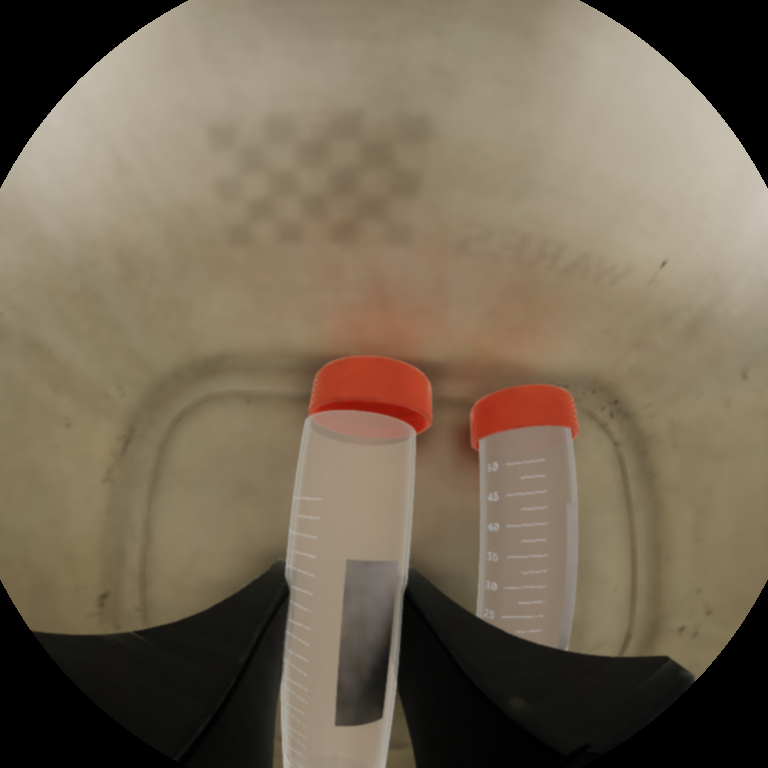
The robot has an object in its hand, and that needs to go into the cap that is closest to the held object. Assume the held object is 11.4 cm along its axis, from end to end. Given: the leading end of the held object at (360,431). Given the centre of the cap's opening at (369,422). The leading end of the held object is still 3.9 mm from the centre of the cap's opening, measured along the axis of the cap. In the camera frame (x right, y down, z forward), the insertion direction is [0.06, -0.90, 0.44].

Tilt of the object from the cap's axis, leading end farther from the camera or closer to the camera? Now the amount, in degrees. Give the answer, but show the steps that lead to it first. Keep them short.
Leading end at (360,431)
50 mm back along its center line: (342,619)
If it were straight, that would be at (345,618)
The difference has a component of 1.4 px closer to the camera
At about 1.25 px/mm, that's 1.4 / 1.25 = 1.1 mm
Its back end leans asin(1.1 / 50) = 1° that way, so its leading end points farther from the camera
Answer: 1° farther
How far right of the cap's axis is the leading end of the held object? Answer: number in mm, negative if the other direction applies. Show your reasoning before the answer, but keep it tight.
Leading end at (360,431), cap at (369,422)
Gap along the axis ≈ 3.9 mm
Pushed straight in, it lands at (361,417)
Its miss has a component of 8.8 px left
Scale that way ≈ 3.61 px/mm
Offset = 8.8 / 3.61 = 2.4 mm
Answer: -2.4
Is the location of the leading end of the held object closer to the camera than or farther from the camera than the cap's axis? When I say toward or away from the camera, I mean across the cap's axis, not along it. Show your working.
Leading end at (360,431), cap at (369,422)
Gap along the axis ≈ 3.9 mm
Pushed straight in, it lands at (361,417)
Its miss has a component of 3.9 px closer to the camera
Scale that way ≈ 1.16 px/mm
Offset = 3.9 / 1.16 = 3.4 mm
Answer: closer
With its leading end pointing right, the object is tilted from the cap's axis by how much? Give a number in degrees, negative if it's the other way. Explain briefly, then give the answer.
Leading end at (360,431)
50 mm back along its center line: (342,619)
If it were straight, that would be at (345,618)
The difference has a component of 2.8 px left
At about 4.1 px/mm, that's 2.8 / 4.1 = 0.7 mm
Its back end leans asin(0.7 / 50) = 1° that way, so its leading end points right
Answer: 1
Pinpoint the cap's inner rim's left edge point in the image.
(313,416)
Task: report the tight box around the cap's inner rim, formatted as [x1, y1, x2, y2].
[313, 400, 426, 437]
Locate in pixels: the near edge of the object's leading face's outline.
(360,410)
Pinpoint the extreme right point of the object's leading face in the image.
(415,436)
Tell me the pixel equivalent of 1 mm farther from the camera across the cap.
1.1
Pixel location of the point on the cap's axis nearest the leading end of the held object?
(368,435)
